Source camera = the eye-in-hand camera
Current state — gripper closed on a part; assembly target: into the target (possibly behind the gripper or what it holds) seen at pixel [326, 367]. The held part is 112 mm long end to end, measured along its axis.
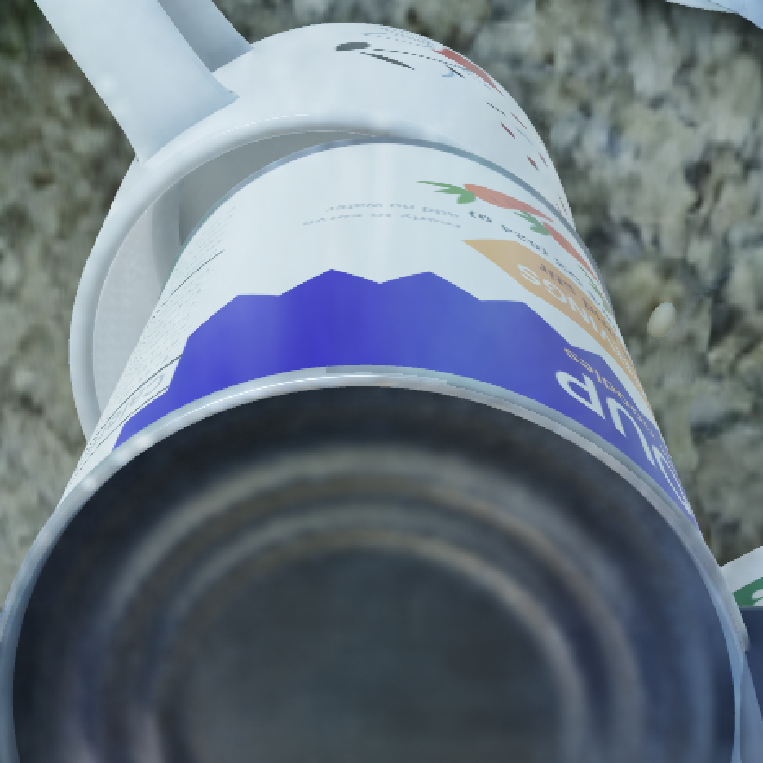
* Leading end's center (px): (382, 364)
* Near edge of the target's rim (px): (351, 130)
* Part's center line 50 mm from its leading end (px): (378, 487)
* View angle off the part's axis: 19°
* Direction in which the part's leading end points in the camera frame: [0.06, -0.24, 0.97]
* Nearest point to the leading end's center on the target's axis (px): (321, 394)
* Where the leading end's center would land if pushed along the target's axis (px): (384, 339)

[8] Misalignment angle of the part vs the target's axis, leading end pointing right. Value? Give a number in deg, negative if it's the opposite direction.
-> 0

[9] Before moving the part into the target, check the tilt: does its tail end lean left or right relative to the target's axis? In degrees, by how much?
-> 0°

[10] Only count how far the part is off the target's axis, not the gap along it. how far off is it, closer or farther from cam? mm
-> closer, 6.2 mm

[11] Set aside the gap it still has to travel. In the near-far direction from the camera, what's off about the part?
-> It's too near the camera.

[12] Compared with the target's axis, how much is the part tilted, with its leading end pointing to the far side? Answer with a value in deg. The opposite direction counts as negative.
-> -1
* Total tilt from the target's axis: 1°
